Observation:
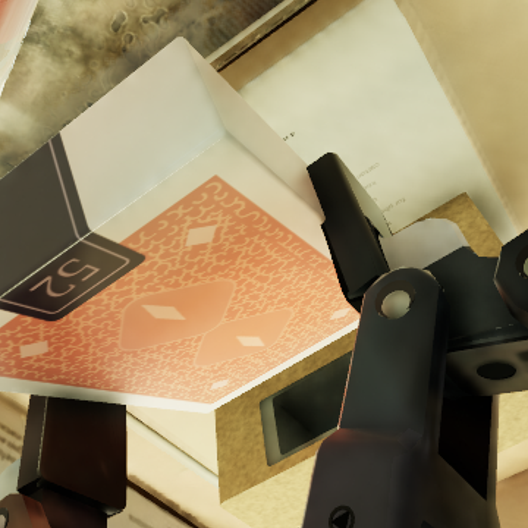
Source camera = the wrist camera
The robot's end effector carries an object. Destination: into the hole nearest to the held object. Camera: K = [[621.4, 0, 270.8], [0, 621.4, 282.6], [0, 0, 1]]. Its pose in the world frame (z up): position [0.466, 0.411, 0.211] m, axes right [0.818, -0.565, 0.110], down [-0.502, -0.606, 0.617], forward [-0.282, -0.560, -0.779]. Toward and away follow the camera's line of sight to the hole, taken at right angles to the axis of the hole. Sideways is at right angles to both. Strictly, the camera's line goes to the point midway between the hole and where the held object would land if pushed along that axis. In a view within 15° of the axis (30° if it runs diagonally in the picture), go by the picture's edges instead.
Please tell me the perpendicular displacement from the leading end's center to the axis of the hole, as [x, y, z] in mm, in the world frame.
[6.7, 0.0, -3.9]
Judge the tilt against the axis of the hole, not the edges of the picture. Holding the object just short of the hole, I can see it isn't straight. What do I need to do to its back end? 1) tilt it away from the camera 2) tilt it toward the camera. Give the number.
1
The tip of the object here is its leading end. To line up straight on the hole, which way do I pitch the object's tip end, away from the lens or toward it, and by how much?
Toward the lens, 26°
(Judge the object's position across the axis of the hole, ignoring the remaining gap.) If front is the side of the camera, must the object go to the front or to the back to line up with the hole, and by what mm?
To the back, 1.3 mm.
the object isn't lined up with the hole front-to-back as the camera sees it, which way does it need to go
back, away from the camera
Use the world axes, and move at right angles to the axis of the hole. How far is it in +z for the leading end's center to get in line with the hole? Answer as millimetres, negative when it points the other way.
-3.9
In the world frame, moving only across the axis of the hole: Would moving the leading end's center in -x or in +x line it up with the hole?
+x
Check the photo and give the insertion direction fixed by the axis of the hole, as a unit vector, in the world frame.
[0.00, -1.00, 0.00]
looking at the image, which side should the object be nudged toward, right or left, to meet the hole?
right
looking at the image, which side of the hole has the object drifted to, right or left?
left
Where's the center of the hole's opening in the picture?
x=370, y=375
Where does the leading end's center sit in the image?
x=291, y=329
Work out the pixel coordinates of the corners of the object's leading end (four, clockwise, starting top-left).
x=187, y=356, x=380, y=238, x=413, y=297, x=207, y=414
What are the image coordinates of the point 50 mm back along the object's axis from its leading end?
x=186, y=285
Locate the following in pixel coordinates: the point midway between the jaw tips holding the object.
x=201, y=258
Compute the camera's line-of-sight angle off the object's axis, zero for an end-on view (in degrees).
27 deg
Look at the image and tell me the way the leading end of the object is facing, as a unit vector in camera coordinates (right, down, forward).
[0.45, 0.24, 0.86]
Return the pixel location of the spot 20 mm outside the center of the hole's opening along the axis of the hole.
x=337, y=338
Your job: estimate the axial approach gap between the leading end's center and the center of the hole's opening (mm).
35.1 mm
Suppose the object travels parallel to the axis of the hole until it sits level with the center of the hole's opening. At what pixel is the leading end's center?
x=354, y=394
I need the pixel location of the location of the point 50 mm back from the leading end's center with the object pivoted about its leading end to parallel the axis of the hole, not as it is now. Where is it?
x=170, y=205
